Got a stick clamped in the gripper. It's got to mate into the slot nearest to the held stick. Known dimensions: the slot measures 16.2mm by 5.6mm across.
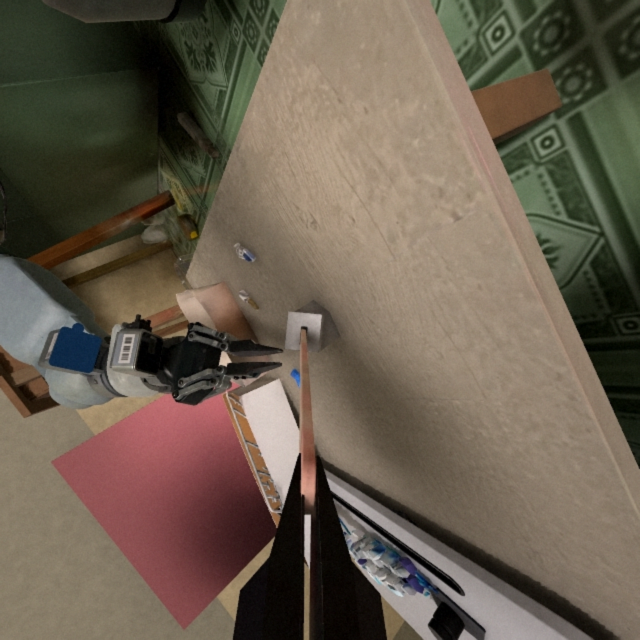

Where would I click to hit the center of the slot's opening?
(303, 335)
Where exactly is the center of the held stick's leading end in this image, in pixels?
(303, 336)
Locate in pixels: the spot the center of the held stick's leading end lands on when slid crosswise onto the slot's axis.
(303, 335)
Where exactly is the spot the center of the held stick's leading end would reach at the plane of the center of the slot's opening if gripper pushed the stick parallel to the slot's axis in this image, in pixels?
(303, 336)
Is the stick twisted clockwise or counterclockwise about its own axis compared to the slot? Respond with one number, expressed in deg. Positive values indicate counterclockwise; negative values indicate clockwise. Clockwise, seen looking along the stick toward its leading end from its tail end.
1
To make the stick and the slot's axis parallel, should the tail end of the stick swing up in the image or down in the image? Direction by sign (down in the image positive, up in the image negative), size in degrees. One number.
-13
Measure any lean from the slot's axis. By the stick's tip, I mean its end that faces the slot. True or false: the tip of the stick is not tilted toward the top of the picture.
False
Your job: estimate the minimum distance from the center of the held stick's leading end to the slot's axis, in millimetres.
0 mm
